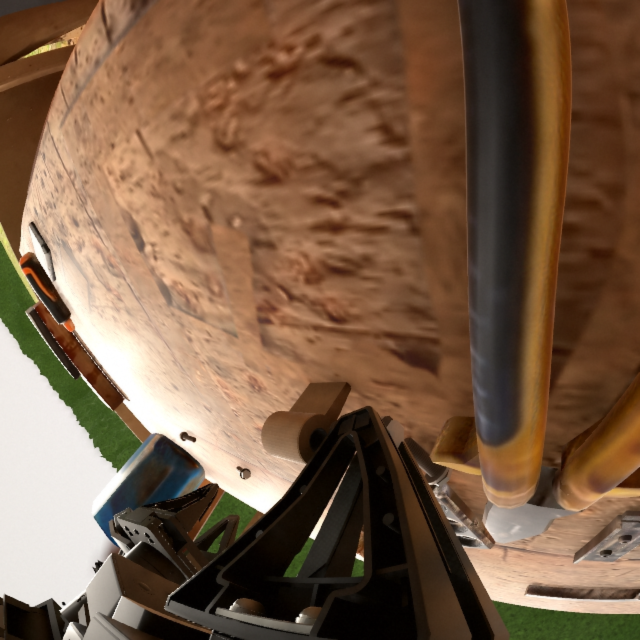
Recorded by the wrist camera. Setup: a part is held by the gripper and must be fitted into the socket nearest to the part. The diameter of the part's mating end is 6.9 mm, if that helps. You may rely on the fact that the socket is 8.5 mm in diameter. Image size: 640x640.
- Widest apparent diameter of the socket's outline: 23 px
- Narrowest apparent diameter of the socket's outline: 17 px
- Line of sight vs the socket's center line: 45°
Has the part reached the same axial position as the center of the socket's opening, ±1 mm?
Yes
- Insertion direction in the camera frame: [-0.70, 0.16, 0.70]
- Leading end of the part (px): [334, 429]
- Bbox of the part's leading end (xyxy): [328, 420, 339, 438]
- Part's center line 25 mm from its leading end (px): [394, 436]
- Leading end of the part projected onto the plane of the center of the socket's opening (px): [333, 429]
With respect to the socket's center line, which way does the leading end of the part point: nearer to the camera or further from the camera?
Nearer
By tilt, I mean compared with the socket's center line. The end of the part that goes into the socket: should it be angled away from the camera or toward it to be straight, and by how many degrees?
Away from the camera, 5°
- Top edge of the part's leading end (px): [335, 420]
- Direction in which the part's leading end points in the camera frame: [-0.76, 0.11, 0.64]
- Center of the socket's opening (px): [318, 440]
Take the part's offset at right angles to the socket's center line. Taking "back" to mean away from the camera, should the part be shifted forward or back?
forward
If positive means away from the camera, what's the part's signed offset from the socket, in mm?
+6.8 mm
